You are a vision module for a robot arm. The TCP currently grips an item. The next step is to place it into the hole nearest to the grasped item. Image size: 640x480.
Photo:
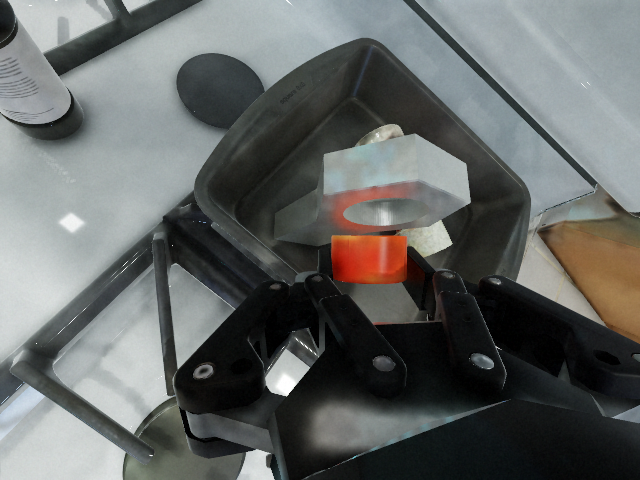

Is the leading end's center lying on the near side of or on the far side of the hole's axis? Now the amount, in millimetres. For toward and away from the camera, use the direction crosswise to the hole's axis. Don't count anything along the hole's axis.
far side, 15 mm
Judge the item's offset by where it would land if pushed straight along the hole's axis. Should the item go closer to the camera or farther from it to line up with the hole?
Closer
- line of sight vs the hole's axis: 71 deg
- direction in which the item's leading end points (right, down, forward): [0.01, -1.00, -0.02]
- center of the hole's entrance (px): (384, 213)
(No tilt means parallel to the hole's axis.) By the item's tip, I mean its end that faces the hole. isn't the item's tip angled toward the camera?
yes
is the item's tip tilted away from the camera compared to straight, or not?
no
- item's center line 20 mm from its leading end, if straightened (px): (369, 270)
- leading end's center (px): (368, 235)
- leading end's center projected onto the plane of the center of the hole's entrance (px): (368, 222)
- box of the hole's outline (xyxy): [343, 197, 429, 225]
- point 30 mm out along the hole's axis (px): (387, 270)
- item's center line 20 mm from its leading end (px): (368, 270)
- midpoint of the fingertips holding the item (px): (364, 260)
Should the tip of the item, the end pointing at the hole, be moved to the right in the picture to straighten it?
No
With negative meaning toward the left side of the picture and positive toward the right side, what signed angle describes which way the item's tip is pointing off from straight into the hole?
+2°
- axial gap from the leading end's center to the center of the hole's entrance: 8 mm
